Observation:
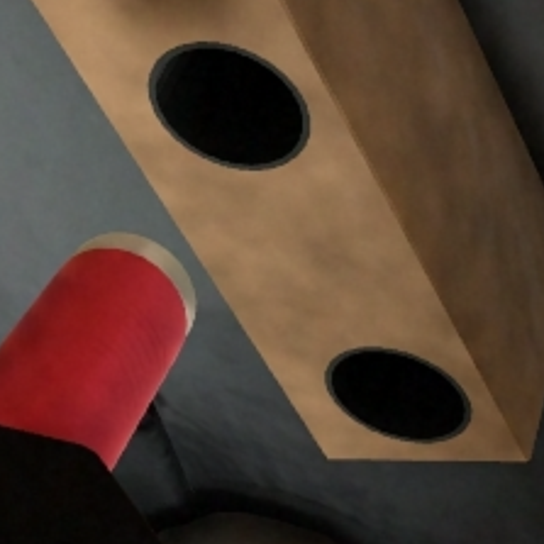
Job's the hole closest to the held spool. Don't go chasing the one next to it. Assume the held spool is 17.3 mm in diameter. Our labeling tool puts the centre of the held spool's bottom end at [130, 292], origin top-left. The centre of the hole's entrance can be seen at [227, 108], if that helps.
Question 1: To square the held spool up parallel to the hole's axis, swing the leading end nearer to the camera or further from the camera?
nearer
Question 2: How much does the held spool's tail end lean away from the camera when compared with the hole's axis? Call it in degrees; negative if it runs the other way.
-21
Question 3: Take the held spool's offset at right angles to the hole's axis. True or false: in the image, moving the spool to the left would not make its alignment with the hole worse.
False
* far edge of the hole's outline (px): [205, 153]
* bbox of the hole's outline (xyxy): [155, 47, 302, 165]
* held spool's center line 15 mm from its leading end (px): [89, 355]
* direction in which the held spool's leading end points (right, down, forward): [0.32, -0.39, 0.86]
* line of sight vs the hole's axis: 47 degrees
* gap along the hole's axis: 34.7 mm
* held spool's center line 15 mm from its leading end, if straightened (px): [83, 388]
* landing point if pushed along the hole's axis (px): [223, 106]
